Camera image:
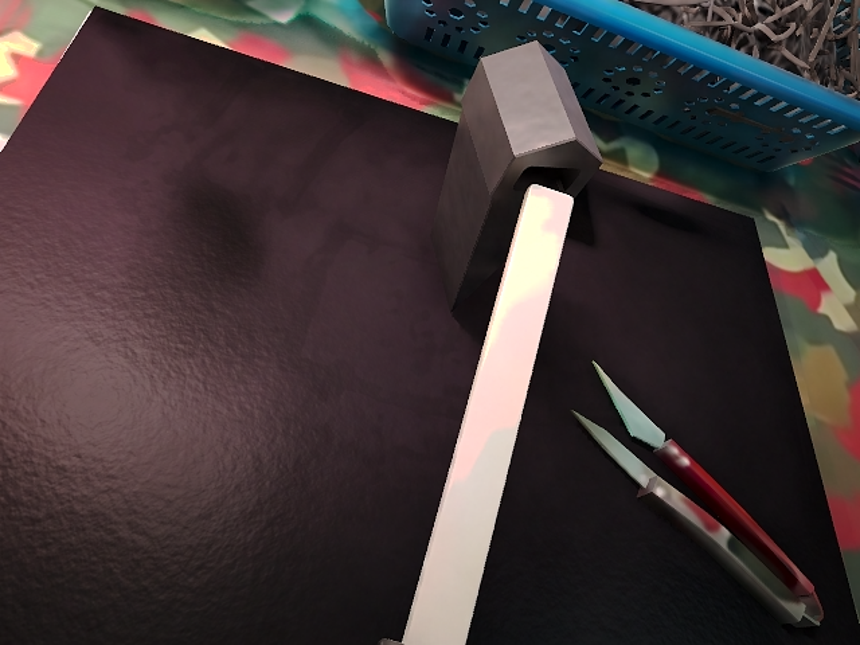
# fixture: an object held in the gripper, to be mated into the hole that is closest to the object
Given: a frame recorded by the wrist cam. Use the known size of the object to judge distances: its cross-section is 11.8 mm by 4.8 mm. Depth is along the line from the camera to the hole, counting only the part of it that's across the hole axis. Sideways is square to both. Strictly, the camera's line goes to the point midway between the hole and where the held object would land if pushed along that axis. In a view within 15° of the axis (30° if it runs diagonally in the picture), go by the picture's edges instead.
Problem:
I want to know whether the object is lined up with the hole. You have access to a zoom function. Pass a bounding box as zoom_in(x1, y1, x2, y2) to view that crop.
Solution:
zoom_in(490, 110, 720, 340)
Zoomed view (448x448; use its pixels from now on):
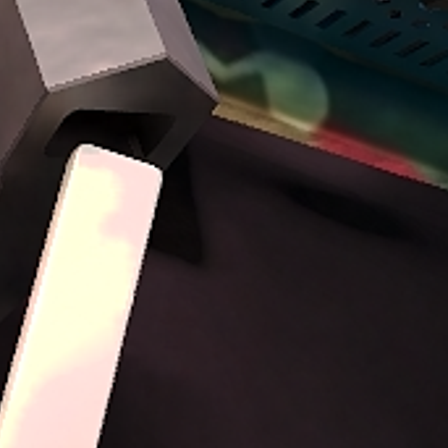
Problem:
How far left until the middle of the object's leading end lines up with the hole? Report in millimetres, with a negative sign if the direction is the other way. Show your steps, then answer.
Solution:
Leading end at (117, 161), hole at (109, 136)
Gap along the axis ≈ 4.3 mm
Pushed straight in, it lands at (107, 135)
Its miss has a component of 1.6 px left
Scale that way ≈ 7.96 px/mm
Offset = 1.6 / 7.96 = 0.2 mm
Final answer: -0.2
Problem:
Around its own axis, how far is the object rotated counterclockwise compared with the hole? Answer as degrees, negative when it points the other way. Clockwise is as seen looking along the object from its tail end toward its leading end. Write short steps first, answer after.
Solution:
Across its leading end, its midline runs from (73, 147) to (160, 176)
Matched to the hole, that would run from (76, 143) to (156, 180)
So it's rolled about 11° counterclockwise
Final answer: 11
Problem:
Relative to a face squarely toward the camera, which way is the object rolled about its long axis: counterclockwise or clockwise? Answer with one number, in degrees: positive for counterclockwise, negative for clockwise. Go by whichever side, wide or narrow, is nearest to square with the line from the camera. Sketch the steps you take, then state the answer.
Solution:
Across its leading end, its midline runs from (73, 147) to (160, 176)
Square to the camera, that would run from (71, 151) to (162, 172)
So it's rolled about 10° clockwise
Final answer: -10
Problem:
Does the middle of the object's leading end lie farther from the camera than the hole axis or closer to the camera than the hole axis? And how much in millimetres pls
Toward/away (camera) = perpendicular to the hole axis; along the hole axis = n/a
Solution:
0.4 mm closer
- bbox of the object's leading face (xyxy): [68, 137, 167, 184]
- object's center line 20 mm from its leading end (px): (81, 298)
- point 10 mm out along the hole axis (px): (132, 198)
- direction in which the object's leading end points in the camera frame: [0.28, -0.91, 0.31]
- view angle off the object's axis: 58°
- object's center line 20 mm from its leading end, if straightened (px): (165, 293)
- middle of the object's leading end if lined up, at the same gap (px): (119, 162)
